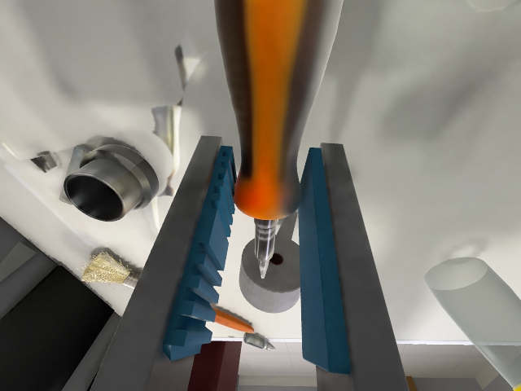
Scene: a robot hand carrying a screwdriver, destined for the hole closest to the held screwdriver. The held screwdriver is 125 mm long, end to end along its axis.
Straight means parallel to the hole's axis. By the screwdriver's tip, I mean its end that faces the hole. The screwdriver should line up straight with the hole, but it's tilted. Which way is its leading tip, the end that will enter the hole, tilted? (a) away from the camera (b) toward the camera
a

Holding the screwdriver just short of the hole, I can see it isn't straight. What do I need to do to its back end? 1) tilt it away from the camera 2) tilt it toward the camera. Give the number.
1

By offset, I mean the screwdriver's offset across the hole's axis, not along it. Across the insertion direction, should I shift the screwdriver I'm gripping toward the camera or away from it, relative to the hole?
I should shift it away from the camera.

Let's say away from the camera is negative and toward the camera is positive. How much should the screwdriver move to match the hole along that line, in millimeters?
-17.3 mm

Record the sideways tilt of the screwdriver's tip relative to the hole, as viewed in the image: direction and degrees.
Right, 6°

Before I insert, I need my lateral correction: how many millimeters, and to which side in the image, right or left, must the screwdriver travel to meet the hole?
4.2 mm, right

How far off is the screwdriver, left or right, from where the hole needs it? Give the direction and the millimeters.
4.2 mm left
